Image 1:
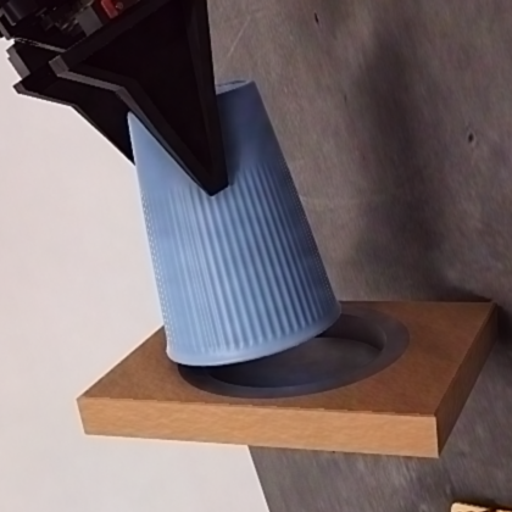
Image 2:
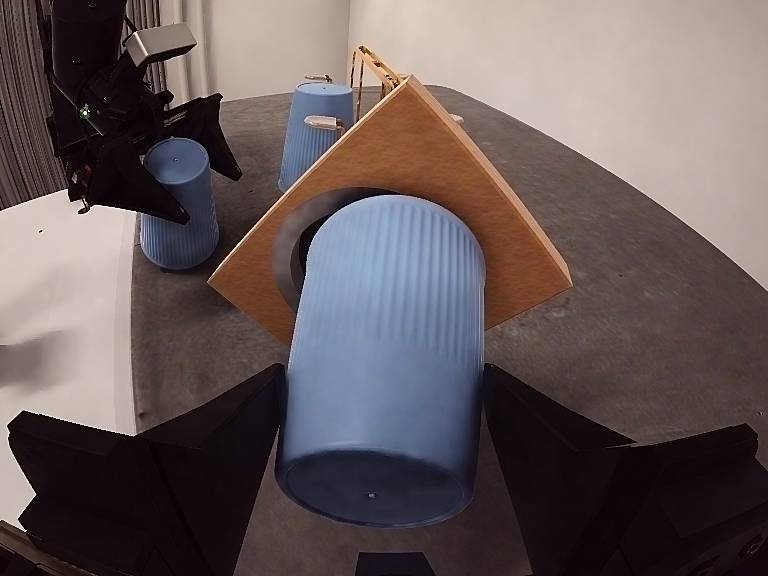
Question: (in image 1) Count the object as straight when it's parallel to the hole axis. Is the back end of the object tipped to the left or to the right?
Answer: left
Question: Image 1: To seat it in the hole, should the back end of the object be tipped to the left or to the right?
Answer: right
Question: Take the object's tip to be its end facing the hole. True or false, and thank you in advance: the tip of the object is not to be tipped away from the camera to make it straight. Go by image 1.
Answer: False
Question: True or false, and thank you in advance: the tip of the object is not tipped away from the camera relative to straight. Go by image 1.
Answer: True
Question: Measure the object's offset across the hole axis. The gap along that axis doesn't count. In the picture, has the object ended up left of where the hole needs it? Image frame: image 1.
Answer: Yes
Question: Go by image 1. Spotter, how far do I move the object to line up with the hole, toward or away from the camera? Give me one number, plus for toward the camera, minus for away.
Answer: +8.0 mm
